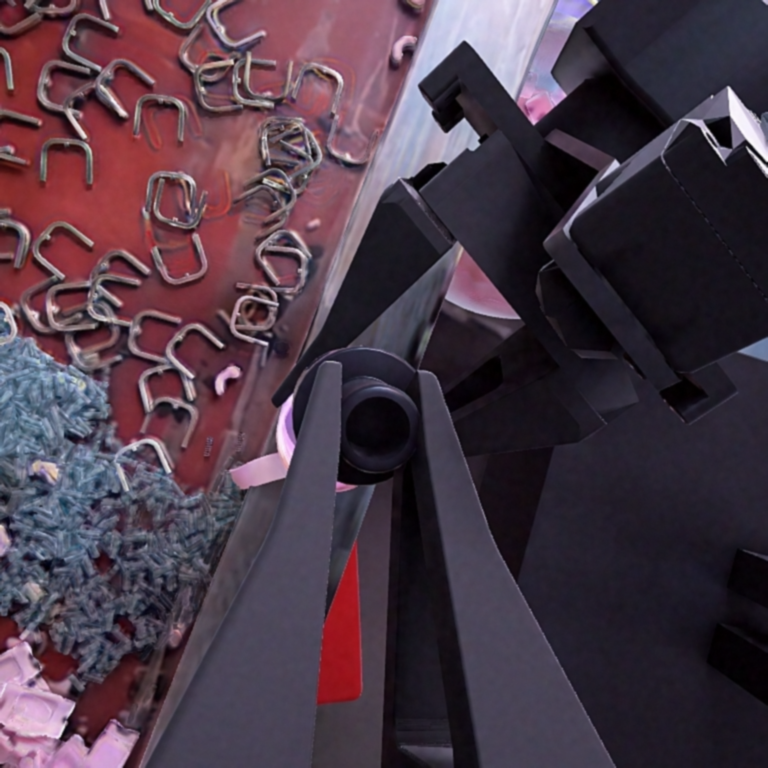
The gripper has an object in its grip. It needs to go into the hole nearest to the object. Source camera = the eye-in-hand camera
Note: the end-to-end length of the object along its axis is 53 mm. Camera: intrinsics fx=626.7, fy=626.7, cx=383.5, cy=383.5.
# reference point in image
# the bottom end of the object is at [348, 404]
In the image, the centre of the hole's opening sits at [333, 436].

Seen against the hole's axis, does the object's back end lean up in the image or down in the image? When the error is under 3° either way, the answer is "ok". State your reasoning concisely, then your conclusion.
Leading end at [348, 404]
50 mm back along its center line: [375, 427]
If it were straight, that would be at [376, 422]
The difference has a component of 5.1 px down in the image
At about 6.08 px/mm, that's 5.1 / 6.08 = 0.8 mm
Its back end leans asin(0.8 / 50) = 1° that way, so its leading end points up in the image
Answer: ok
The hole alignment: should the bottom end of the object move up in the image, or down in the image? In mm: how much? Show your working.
Leading end at [348, 404], hole at [333, 436]
Gap along the axis ≈ 18.5 mm
Pushed straight in, it lands at [342, 400]
Its miss has a component of 35.2 px up in the image
Scale that way ≈ 3.67 px/mm
Offset = 35.2 / 3.67 = 9.6 mm
Answer: Down, 9.6 mm
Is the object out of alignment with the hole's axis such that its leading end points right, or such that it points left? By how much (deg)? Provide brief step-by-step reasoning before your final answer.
Leading end at [348, 404]
50 mm back along its center line: [375, 427]
If it were straight, that would be at [376, 422]
The difference has a component of 0.8 px left
At about 6.04 px/mm, that's 0.8 / 6.04 = 0.1 mm
Its back end leans asin(0.1 / 50) = 0° that way
Answer: 0°
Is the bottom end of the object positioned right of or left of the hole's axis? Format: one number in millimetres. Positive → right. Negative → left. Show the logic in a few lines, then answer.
Leading end at [348, 404], hole at [333, 436]
Gap along the axis ≈ 18.5 mm
Pushed straight in, it lands at [342, 400]
Its miss has a component of 9.1 px right
Scale that way ≈ 3.67 px/mm
Offset = 9.1 / 3.67 = 2.5 mm
Answer: 2.5
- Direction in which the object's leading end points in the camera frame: [-0.14, -0.04, 0.99]
